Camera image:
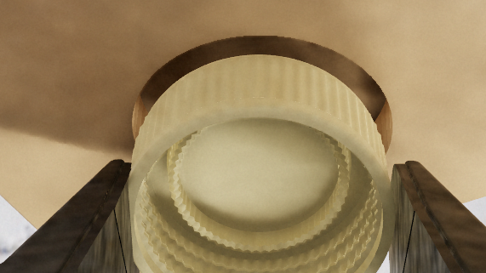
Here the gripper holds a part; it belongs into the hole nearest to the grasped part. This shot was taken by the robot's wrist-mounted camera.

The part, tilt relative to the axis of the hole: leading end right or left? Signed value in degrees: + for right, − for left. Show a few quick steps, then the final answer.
Leading end at x=259, y=157
10 mm back along its center line: x=258, y=205
If it were straight, that would be at x=257, y=222
The difference has a component of 0.8 px right
At about 8.77 px/mm, that's 0.8 / 8.77 = 0.1 mm
Its tail end leans asin(0.1 / 10) = 1° that way, so its leading end points left
Final answer: -1
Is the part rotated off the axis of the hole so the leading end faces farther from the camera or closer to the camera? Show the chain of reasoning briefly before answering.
If it were straight, the part would be seen about 48° from end-on
It's seen about 33° from end-on
Its tail end leans 48 - 33 = 15° closer to the camera, so its leading end points farther from the camera
Final answer: farther
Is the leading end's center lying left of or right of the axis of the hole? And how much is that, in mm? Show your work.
Leading end at x=259, y=157, hole at x=262, y=131
Gap along the axis ≈ 4.5 mm
Pushed straight in, it lands at x=259, y=130
Its miss has a component of 2.6 px left
Scale that way ≈ 8.14 px/mm
Offset = 2.6 / 8.14 = 0.3 mm
Final answer: 0.3 mm left
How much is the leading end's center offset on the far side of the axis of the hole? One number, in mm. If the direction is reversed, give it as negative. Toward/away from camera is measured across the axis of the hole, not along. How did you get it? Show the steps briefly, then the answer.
Leading end at x=259, y=157, hole at x=262, y=131
Gap along the axis ≈ 4.5 mm
Pushed straight in, it lands at x=259, y=130
Its miss has a component of 1.2 px closer to the camera
Scale that way ≈ 5.55 px/mm
Offset = 1.2 / 5.55 = 0.2 mm
Final answer: -0.2
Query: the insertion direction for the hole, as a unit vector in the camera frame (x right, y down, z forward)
[0.01, -0.73, 0.68]
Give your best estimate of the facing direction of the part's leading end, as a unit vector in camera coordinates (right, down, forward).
[0.00, -0.53, 0.85]
